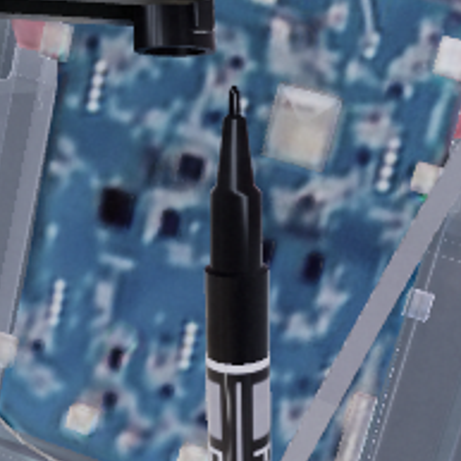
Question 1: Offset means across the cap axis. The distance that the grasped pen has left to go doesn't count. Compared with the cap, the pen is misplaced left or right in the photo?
Right

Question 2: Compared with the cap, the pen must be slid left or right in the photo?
Left

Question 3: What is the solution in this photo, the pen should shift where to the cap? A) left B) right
A

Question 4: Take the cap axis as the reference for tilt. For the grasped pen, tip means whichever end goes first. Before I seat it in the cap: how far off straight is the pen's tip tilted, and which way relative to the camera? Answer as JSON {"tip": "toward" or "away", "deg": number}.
{"tip": "toward", "deg": 12}
